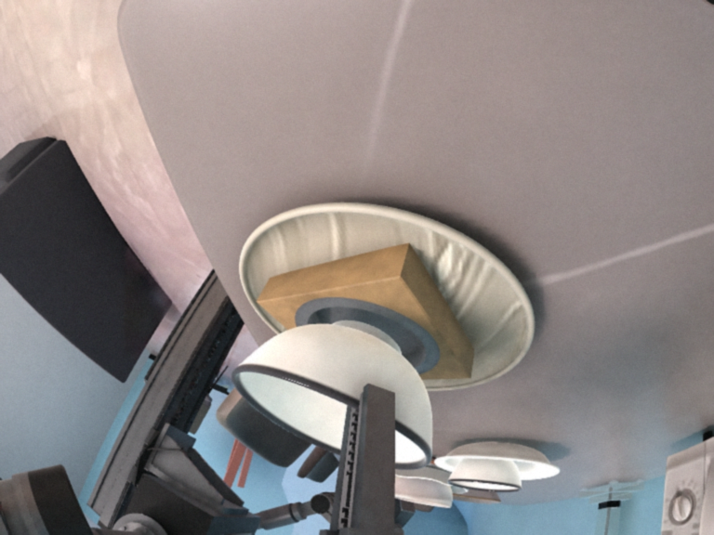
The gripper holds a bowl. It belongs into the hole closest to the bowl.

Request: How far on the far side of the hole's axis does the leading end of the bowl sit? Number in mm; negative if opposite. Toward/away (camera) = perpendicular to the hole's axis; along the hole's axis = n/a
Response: -10.7
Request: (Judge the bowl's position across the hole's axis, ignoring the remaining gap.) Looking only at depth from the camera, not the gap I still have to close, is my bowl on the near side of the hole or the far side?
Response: It's on the near side.
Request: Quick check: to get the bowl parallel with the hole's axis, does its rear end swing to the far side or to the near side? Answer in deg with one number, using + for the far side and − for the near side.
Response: +3.2
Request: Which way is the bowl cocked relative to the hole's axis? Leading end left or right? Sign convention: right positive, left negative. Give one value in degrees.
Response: +5.0
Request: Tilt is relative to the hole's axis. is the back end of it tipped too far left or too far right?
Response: left
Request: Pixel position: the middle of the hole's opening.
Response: (365, 343)
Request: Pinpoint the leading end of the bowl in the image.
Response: (364, 344)
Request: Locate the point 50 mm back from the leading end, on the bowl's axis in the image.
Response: (331, 415)
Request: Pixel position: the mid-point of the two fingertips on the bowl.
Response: (370, 398)
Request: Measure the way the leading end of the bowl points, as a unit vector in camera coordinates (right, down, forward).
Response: [0.37, -0.67, 0.65]
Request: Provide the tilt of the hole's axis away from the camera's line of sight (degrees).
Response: 63.7°
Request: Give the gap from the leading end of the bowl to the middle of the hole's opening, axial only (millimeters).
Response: 5.9 mm
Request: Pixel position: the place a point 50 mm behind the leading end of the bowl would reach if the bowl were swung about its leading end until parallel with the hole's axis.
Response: (339, 419)
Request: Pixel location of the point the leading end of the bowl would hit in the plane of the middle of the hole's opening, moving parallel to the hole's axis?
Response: (367, 336)
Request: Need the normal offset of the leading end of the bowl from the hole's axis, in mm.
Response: 10.7 mm
